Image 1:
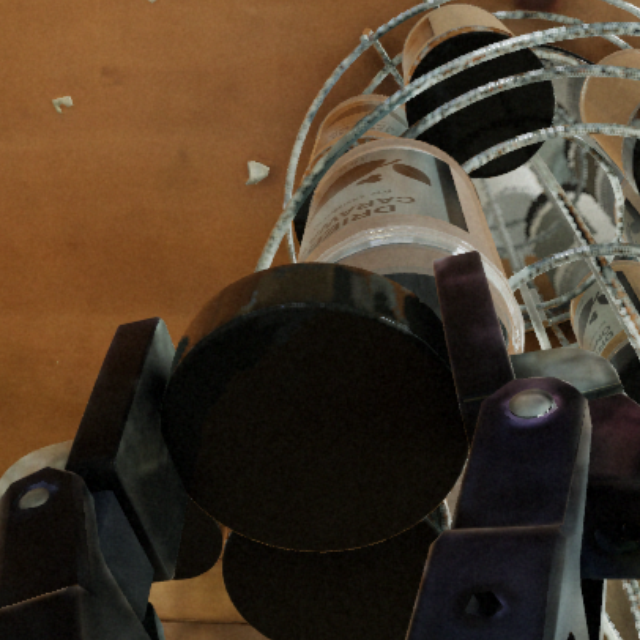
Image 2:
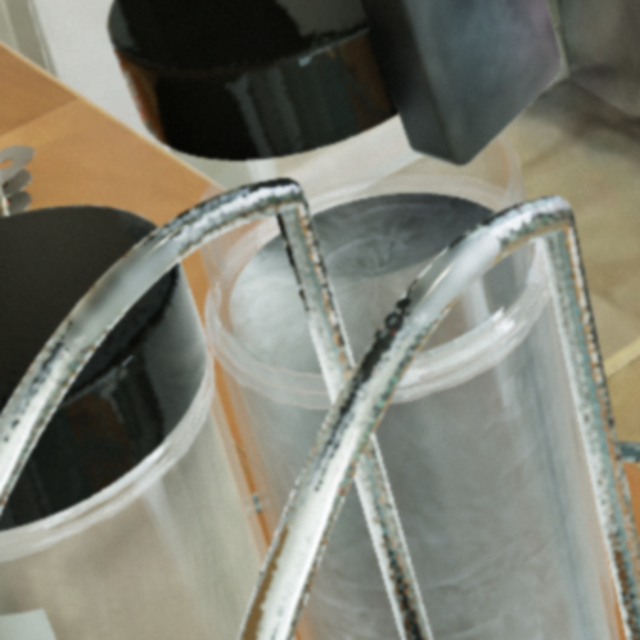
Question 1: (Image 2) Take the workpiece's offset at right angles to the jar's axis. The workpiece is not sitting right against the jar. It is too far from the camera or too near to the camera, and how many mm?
Too far from the camera, by 14 mm.
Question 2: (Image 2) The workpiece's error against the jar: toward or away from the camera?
Away
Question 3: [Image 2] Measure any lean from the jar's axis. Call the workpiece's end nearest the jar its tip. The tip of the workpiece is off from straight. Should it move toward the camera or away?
toward
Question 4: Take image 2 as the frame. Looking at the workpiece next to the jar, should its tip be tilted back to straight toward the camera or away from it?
Its tip should be tilted back toward the camera.
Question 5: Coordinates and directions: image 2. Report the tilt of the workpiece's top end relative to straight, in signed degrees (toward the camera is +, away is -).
+5°
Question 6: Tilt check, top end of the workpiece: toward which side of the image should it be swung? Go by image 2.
Right
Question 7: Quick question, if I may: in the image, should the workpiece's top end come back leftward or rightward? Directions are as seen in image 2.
It should come back 4° rightward.
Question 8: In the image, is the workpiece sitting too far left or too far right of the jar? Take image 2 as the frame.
Left
